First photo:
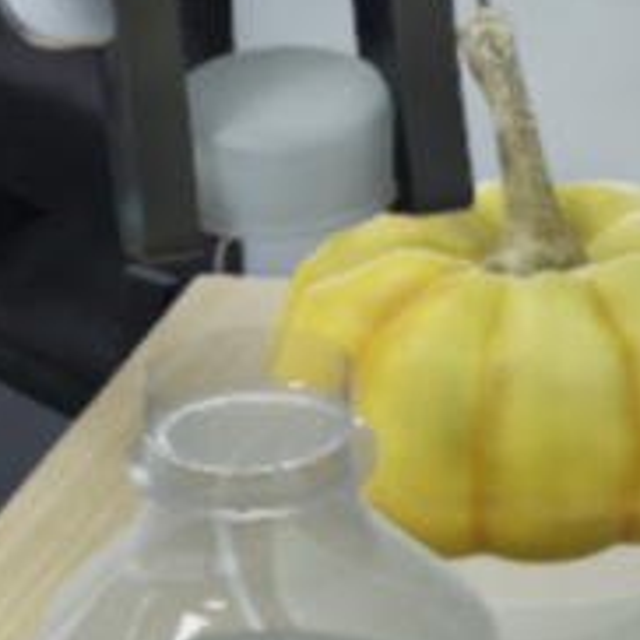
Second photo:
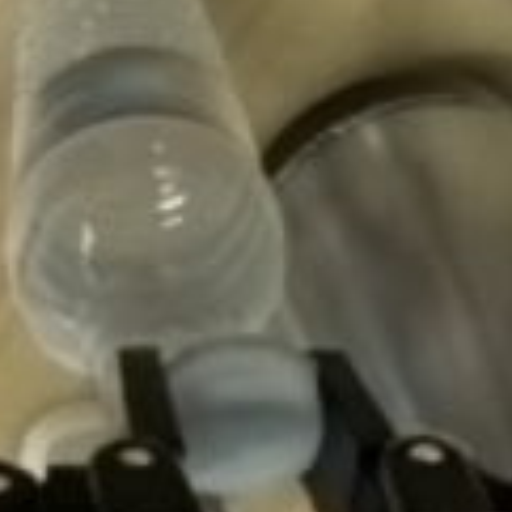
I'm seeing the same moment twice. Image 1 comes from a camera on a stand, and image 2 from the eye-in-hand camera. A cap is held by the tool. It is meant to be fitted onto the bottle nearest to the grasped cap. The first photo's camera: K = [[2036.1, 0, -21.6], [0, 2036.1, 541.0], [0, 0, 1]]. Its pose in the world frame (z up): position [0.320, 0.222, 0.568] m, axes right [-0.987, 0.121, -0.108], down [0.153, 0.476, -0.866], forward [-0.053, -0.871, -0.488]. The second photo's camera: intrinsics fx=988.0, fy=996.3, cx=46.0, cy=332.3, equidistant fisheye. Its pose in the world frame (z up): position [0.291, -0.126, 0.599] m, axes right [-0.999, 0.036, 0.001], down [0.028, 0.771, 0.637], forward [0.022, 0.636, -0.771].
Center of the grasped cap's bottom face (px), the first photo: x=281, y=182
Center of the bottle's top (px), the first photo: x=248, y=423
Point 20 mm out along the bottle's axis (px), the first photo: x=241, y=269
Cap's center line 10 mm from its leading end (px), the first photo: x=279, y=108
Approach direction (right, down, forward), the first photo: [0.11, 0.87, 0.49]
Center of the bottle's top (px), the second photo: x=163, y=379
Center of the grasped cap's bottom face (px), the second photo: x=235, y=391
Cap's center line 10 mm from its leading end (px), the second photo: x=242, y=440
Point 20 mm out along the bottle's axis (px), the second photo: x=172, y=454
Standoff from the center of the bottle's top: 23.2 mm
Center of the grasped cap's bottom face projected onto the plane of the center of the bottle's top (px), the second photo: x=217, y=305
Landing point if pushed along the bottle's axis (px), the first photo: x=287, y=353

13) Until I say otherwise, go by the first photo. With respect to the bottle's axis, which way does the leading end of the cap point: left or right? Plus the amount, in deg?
Left, 1°

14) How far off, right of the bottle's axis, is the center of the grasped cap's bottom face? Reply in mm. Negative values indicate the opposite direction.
5.2

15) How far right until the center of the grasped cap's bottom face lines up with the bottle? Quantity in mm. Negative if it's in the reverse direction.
-5.2

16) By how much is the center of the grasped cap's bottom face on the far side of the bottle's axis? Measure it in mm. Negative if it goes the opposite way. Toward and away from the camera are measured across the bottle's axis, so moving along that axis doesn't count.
19.5

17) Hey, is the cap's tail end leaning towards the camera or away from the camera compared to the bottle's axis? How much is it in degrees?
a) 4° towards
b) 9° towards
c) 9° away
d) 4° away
b

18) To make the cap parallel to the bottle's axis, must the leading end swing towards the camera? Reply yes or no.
Yes

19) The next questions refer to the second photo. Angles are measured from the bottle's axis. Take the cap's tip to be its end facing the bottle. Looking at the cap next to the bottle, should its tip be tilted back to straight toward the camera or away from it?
Its tip should be tilted back away from the camera.

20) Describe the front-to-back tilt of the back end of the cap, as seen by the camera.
Leaning away from the camera
